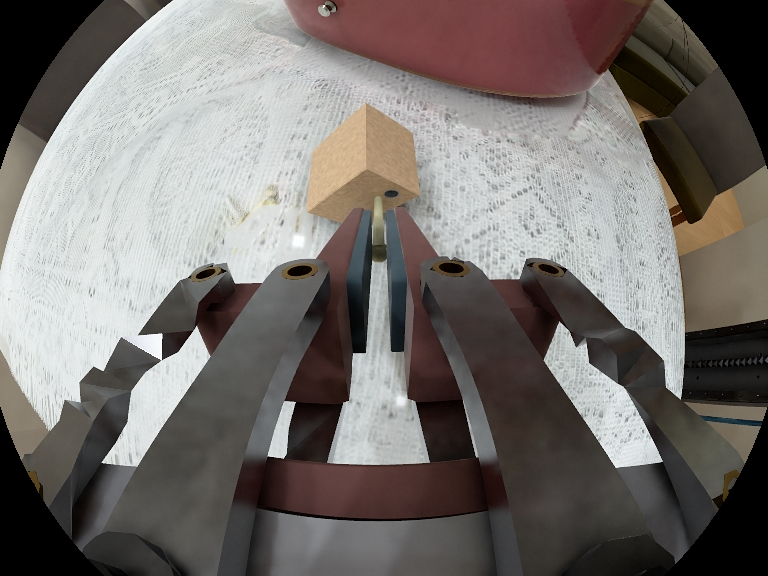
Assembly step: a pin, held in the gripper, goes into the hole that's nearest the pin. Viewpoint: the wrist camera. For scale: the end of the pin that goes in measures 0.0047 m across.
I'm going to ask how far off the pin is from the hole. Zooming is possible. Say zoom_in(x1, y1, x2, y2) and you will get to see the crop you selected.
zoom_in(330, 160, 430, 260)
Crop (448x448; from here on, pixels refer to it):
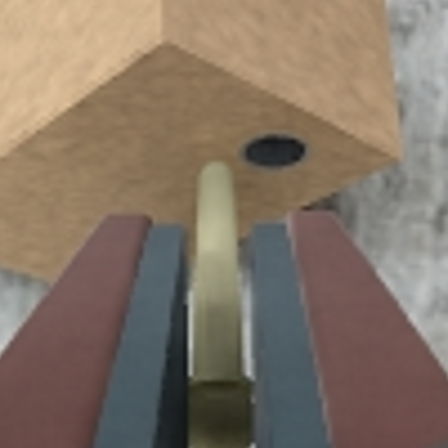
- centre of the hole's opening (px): (274, 152)
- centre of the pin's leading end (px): (216, 168)
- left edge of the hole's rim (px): (244, 153)
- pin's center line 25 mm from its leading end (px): (218, 405)
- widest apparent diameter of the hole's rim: 61 px
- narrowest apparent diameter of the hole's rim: 30 px
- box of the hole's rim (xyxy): [244, 136, 305, 167]
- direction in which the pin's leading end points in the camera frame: [-0.02, -0.98, 0.22]
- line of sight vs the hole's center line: 59°
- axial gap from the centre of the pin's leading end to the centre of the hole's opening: 0.2 mm
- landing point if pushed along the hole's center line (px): (216, 166)
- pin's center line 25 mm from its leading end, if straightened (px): (224, 406)
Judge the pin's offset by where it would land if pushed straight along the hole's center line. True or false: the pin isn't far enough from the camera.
False
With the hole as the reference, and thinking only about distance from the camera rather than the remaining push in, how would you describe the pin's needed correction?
Closer to the camera
